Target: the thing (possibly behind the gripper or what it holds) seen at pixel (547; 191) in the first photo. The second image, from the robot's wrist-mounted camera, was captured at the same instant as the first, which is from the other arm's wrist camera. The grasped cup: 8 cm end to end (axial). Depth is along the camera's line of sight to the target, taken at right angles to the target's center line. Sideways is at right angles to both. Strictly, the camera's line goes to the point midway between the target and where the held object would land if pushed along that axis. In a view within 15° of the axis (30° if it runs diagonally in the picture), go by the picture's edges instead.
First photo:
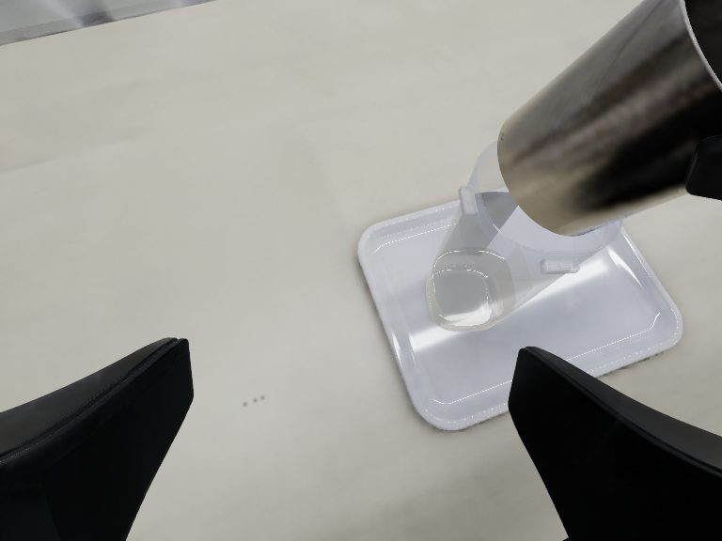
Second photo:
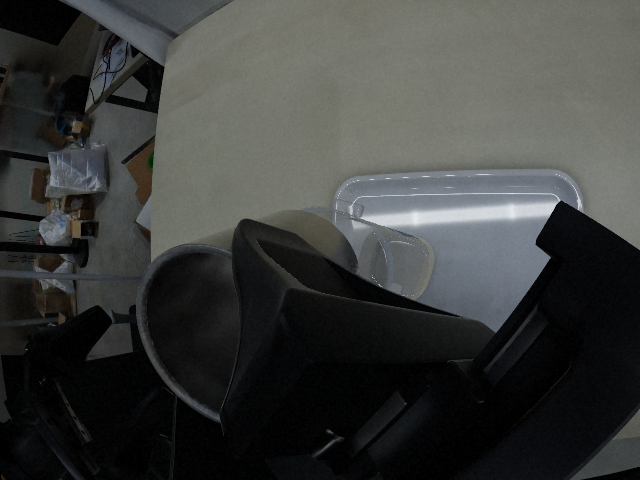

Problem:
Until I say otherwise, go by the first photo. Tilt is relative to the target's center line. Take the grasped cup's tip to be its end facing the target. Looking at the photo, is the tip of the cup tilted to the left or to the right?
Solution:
To the left.

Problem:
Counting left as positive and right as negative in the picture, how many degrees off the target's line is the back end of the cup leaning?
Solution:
-19°

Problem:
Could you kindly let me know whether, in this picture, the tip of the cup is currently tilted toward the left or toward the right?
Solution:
The tip is tilted toward the left.

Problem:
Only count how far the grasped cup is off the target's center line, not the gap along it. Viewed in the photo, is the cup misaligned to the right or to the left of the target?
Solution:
Left

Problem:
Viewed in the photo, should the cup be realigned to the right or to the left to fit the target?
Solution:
Right

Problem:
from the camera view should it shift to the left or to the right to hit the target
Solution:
to the right

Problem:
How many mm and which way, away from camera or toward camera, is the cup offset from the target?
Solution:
3 mm toward the camera.

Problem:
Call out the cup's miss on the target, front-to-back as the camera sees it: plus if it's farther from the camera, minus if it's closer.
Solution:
-3 mm
